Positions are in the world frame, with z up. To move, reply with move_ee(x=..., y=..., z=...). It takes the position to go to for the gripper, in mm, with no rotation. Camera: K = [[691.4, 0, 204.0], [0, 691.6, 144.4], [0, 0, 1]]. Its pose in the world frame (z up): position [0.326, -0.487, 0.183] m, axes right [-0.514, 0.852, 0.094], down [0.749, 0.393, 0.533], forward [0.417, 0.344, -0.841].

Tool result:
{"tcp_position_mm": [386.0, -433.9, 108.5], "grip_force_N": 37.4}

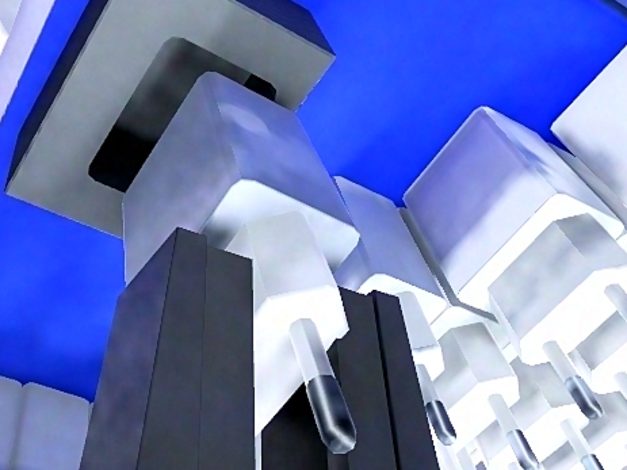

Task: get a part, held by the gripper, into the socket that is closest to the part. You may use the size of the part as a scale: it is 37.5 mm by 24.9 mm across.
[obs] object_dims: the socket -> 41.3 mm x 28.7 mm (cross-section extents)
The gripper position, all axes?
[386.0, -433.9, 108.5]

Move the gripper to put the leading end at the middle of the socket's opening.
move_ee(x=387.8, y=-439.3, z=98.7)

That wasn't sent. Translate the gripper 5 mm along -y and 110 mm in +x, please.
move_ee(x=496.0, y=-438.9, z=108.5)
